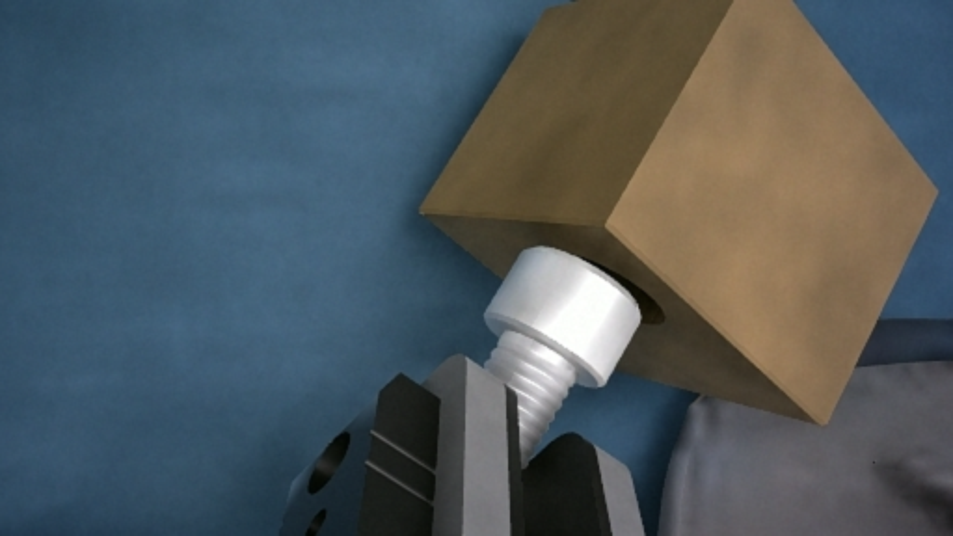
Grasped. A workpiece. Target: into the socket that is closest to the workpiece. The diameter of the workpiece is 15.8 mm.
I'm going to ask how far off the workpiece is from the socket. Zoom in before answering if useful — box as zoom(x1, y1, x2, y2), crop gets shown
zoom(320, 100, 670, 450)
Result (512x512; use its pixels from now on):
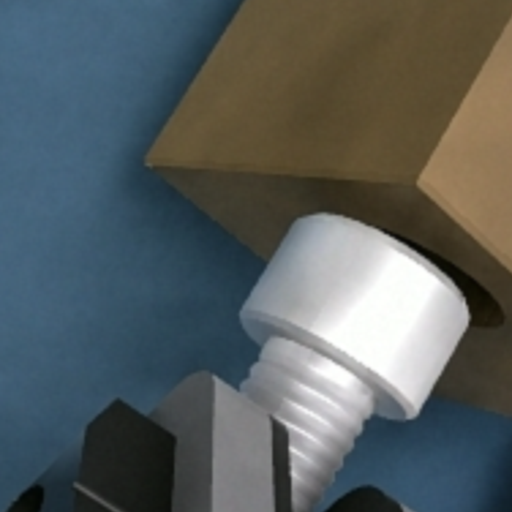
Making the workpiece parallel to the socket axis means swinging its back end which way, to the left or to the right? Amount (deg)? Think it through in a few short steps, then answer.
Leading end at [386, 263]
10 mm back along its center line: [323, 370]
If it were straight, that would be at [324, 370]
The difference has a component of 1.3 px to the left
At about 12.94 px/mm, that's 1.3 / 12.94 = 0.1 mm
Its back end leans asin(0.1 / 10) = 1° that way, so its leading end points to the right
Answer: Right, 1 deg
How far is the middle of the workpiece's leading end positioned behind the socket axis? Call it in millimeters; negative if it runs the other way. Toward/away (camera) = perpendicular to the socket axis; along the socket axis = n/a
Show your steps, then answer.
Leading end at [386, 263], socket at [416, 275]
Gap along the axis ≈ 2.9 mm
Pushed straight in, it lands at [403, 232]
Its miss has a component of 31.1 px toward the viewer
Scale that way ≈ 3.51 px/mm
Offset = 31.1 / 3.51 = 8.9 mm
Answer: -8.9
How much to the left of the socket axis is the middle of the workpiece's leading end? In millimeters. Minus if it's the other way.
2.7
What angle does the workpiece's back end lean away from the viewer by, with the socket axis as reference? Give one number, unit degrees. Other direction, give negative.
0
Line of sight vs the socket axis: 74 deg
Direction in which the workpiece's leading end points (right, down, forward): [0.51, -0.83, 0.23]
